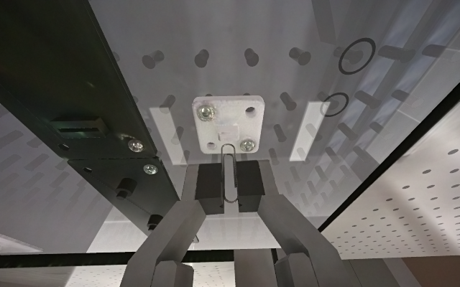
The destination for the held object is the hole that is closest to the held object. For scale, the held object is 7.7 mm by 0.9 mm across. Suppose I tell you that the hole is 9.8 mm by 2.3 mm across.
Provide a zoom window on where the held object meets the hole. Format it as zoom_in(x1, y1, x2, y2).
zoom_in(160, 120, 260, 220)
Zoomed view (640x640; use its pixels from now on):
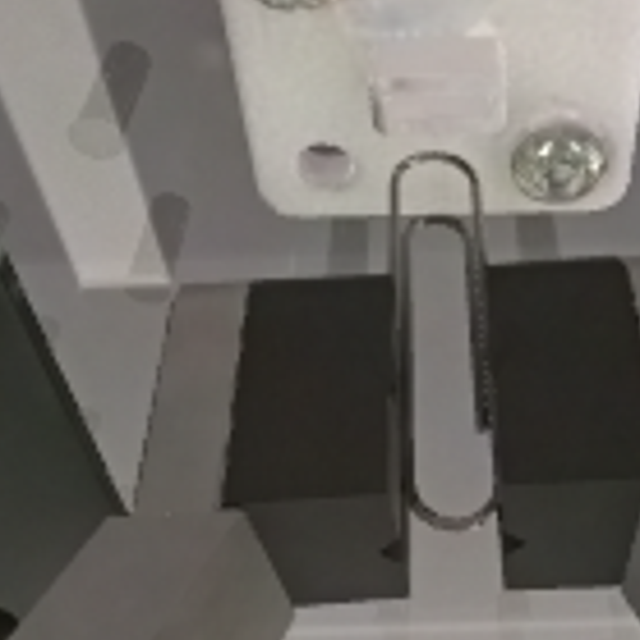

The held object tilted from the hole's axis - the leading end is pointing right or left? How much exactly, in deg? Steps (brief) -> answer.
Leading end at (433, 152)
30 mm back along its center line: (446, 463)
If it were straight, that would be at (437, 458)
The difference has a component of 8.8 px right
At about 15.59 px/mm, that's 8.8 / 15.59 = 0.6 mm
Its back end leans asin(0.6 / 30) = 1° that way, so its leading end points left
=> Left, 1 degree

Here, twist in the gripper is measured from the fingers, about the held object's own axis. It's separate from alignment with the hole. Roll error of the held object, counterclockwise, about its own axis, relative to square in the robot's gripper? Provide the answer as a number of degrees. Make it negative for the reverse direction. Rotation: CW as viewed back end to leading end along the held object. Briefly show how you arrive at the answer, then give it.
Across its leading end, its midline runs from (400, 152) to (466, 153)
Square in the fingers, that would run from (401, 154) to (466, 150)
So it's rolled about 6° clockwise
=> -6

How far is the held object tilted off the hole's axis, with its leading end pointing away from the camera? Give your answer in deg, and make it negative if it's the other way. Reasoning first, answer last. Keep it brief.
If it were straight, the held object would be seen about 41° from end-on
It's seen about 42° from end-on
Its back end leans 42 - 41 = 1° away from the camera, so its leading end points towards the camera
=> -1

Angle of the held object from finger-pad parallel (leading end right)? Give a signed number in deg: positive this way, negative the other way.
0

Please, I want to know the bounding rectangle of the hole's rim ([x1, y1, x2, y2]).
[385, 95, 492, 117]

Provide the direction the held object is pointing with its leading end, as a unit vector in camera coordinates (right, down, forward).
[-0.04, -0.67, 0.74]

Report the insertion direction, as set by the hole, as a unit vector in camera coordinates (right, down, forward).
[-0.02, -0.65, 0.76]

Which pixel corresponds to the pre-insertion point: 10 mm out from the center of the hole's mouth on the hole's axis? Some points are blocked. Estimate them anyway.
(440, 180)

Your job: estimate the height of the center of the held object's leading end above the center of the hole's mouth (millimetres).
5.6 mm

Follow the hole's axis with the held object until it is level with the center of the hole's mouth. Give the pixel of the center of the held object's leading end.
(433, 113)
